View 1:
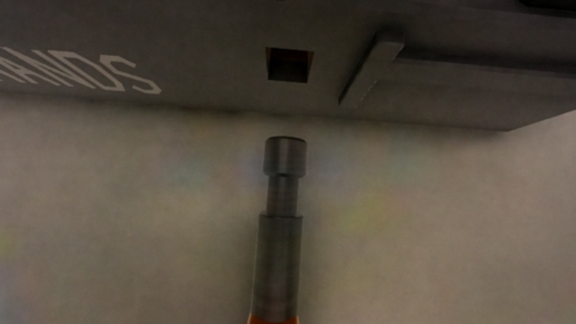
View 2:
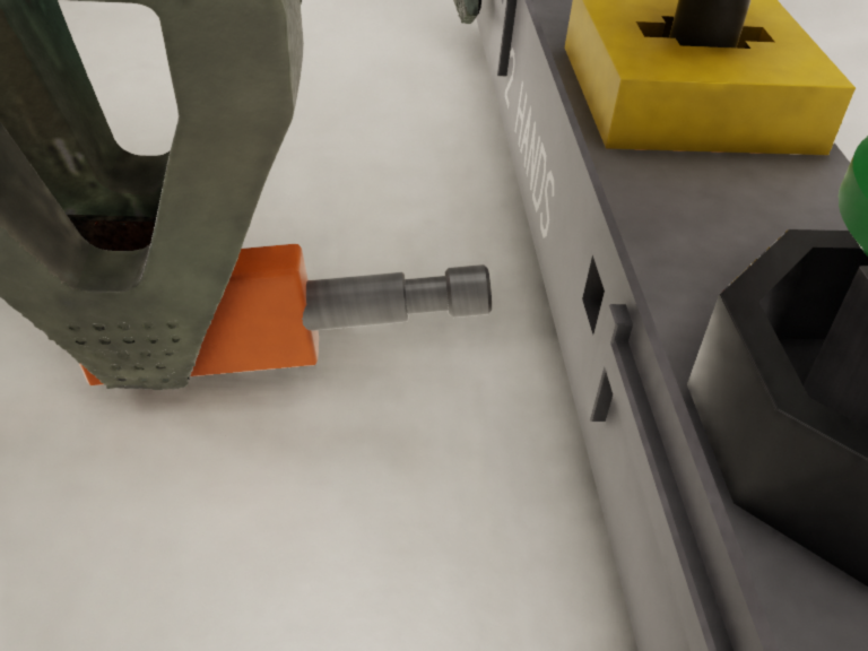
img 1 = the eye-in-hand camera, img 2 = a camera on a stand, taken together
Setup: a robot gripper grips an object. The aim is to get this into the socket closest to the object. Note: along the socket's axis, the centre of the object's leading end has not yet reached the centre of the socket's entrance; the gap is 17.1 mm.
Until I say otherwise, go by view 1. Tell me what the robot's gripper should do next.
Swing the object's rear end 7 degrees towards the camera, pivoting on its leading end. Shift the object 1 mm left and 2 mm away from the camera. Then guide it straight in.
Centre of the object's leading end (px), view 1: (286, 140)
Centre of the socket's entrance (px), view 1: (288, 67)
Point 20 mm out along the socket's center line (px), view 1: (282, 157)
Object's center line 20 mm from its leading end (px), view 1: (278, 252)
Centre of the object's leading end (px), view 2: (489, 289)
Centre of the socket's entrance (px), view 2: (593, 295)
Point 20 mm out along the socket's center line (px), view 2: (470, 294)
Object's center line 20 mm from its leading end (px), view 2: (363, 300)
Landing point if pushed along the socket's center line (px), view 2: (595, 290)
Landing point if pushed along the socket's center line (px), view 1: (291, 62)
